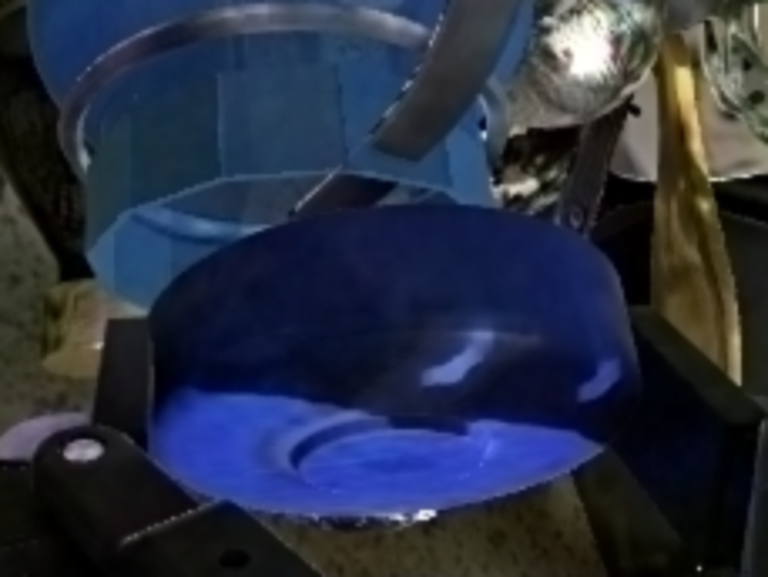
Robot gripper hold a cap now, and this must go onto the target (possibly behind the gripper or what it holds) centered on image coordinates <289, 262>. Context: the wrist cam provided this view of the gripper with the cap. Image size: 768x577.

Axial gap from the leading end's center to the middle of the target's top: 11.6 mm
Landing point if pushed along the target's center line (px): (370, 255)
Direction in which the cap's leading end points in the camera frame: [-0.03, -0.82, 0.57]
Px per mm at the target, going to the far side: 2.3
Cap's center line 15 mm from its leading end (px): (390, 412)
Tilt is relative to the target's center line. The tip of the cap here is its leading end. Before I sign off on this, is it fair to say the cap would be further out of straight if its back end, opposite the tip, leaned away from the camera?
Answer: No
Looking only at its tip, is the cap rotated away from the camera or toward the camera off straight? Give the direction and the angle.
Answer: Away from the camera, 8.5°
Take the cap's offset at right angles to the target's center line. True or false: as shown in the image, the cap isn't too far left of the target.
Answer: True
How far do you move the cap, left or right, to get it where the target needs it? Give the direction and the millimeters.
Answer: 13.4 mm left
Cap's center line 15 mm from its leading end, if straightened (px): (389, 417)
